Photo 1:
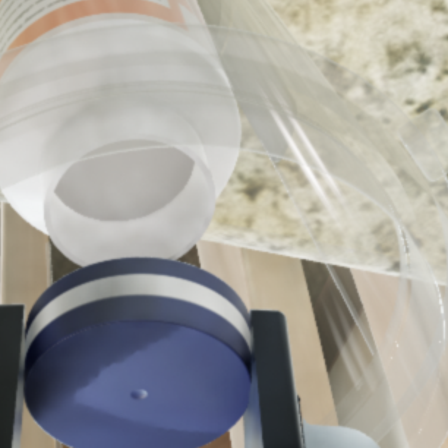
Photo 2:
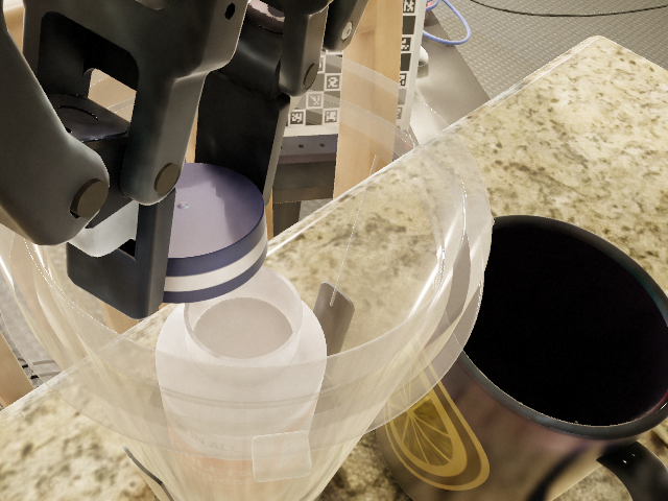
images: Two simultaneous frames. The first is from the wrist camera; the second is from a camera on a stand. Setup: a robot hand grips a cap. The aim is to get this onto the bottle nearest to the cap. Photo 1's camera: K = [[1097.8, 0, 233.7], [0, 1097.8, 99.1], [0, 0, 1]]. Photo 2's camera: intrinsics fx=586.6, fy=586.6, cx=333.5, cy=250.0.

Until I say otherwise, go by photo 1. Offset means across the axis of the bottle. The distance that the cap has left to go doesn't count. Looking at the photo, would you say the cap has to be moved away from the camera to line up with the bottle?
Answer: No
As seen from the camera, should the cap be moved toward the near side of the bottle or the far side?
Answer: near
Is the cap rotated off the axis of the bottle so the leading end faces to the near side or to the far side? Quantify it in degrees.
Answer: Near side, 7°
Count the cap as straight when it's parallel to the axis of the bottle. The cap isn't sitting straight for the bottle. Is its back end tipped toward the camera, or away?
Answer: Away
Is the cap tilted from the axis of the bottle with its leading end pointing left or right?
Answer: Right
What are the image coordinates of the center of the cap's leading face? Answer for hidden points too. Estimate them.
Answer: (139,332)
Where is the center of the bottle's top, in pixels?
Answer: (131,206)
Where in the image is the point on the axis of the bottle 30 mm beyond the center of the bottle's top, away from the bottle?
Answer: (153,317)
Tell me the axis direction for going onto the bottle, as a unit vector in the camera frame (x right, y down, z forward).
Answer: [-0.20, -0.51, 0.84]
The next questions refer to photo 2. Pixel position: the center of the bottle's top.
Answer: (244,310)
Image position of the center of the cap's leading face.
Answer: (188,248)
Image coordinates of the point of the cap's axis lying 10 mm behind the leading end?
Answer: (184,216)
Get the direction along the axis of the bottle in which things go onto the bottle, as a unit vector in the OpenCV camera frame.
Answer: [-0.13, 0.63, 0.77]
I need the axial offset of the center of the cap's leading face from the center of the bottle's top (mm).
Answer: 14.9 mm
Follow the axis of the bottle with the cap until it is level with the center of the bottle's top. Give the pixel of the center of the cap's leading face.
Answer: (191,282)
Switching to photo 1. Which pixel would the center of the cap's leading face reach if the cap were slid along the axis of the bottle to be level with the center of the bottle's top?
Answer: (129,279)
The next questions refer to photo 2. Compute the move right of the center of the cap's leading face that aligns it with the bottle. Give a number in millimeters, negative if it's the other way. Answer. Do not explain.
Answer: 13.8
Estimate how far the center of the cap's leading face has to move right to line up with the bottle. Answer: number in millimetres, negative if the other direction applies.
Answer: 13.8
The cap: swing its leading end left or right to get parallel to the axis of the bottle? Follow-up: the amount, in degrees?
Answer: Left, 2°
